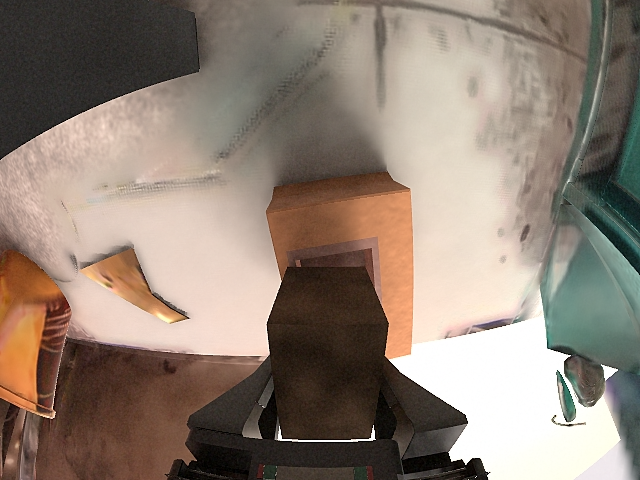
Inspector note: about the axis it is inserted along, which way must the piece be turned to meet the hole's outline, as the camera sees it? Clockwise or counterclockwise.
counterclockwise
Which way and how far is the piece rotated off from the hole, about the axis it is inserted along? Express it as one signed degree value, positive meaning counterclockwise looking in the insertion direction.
-8.6°
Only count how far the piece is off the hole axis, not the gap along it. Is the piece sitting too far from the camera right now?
Yes
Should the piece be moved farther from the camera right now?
No
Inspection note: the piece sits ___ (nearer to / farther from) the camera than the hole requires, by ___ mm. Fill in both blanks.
Farther from, 4 mm
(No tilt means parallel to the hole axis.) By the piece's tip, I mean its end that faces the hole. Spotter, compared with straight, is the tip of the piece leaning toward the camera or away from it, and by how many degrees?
Away from the camera, 7.1°
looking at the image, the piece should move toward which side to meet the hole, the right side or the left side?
the right side
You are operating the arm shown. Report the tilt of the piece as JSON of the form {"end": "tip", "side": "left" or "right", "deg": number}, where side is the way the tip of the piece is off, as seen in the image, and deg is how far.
{"end": "tip", "side": "right", "deg": 2.8}
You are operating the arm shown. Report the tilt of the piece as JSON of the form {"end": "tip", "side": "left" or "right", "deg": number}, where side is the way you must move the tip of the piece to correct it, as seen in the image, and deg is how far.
{"end": "tip", "side": "left", "deg": 2.8}
